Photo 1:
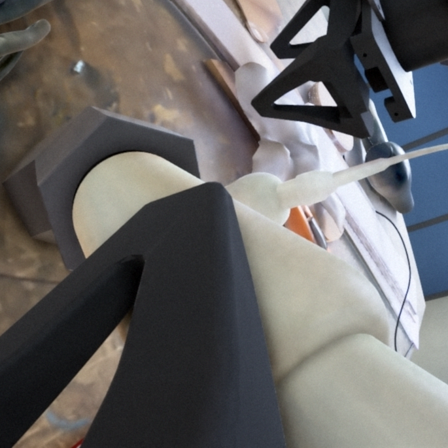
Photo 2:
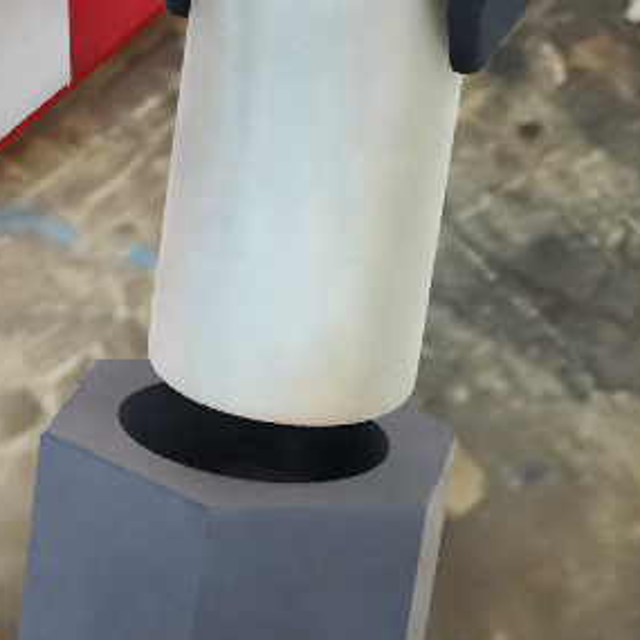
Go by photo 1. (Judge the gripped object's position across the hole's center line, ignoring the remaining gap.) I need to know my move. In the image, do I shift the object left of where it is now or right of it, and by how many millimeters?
Right of it, 1.4 mm
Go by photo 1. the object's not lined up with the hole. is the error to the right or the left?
to the left
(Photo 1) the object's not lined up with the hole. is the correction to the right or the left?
to the right
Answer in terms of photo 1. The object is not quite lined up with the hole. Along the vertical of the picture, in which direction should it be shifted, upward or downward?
Downward
